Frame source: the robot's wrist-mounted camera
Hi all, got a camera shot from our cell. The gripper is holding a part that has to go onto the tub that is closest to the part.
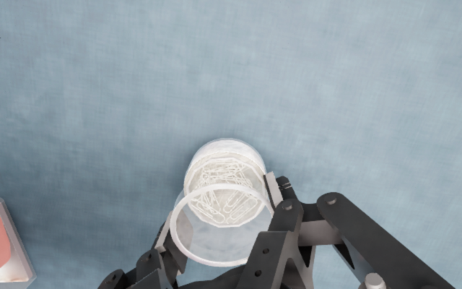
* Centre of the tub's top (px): (225, 194)
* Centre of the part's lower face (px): (224, 215)
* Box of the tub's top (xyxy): [185, 157, 265, 227]
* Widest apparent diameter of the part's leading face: 100 px
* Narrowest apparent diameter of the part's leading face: 79 px
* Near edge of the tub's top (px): (228, 157)
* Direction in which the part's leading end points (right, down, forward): [-0.04, -0.42, 0.91]
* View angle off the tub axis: 31°
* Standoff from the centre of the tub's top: 18.4 mm
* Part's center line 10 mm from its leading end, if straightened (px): (223, 225)
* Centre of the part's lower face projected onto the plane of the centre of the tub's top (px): (225, 198)
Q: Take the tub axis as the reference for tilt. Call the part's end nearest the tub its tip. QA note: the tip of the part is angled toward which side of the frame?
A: Left
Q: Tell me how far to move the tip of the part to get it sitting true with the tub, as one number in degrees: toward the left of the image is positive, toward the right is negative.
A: -4°
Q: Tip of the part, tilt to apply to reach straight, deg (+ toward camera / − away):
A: -6°
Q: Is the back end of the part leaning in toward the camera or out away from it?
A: away
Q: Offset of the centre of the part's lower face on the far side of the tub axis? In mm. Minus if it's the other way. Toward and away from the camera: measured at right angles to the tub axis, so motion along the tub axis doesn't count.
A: 3.3
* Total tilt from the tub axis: 7°
